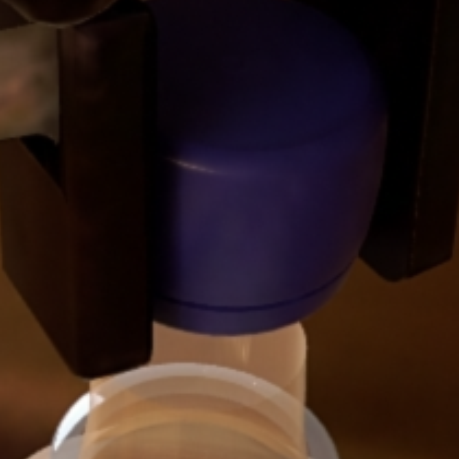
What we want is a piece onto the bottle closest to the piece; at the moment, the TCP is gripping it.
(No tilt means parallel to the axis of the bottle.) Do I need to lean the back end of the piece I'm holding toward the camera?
No.

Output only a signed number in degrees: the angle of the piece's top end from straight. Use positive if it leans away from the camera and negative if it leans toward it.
-9

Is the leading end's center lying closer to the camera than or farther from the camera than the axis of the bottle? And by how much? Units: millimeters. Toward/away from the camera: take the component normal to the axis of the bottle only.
0.3 mm closer

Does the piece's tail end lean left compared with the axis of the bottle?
No

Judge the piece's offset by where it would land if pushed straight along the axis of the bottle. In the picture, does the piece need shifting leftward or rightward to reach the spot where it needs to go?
It needs shifting leftward.

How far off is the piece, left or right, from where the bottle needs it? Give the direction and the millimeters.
0.7 mm right

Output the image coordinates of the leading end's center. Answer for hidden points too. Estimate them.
(209, 232)

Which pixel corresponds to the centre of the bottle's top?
(198, 336)

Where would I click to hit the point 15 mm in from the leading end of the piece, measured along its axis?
(224, 119)

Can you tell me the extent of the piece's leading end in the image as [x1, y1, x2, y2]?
[67, 140, 352, 341]

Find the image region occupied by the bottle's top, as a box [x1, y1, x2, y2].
[93, 271, 307, 410]

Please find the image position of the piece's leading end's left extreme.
(68, 217)

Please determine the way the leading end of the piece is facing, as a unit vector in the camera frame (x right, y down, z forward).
[-0.01, 0.79, 0.61]

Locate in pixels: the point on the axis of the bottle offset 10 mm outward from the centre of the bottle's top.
(201, 261)

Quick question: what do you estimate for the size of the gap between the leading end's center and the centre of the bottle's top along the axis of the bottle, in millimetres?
13.9

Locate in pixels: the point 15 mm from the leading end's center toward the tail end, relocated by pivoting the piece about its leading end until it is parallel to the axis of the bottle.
(214, 105)

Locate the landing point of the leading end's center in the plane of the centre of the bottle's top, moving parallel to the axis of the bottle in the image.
(205, 338)

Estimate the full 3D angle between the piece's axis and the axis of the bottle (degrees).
10
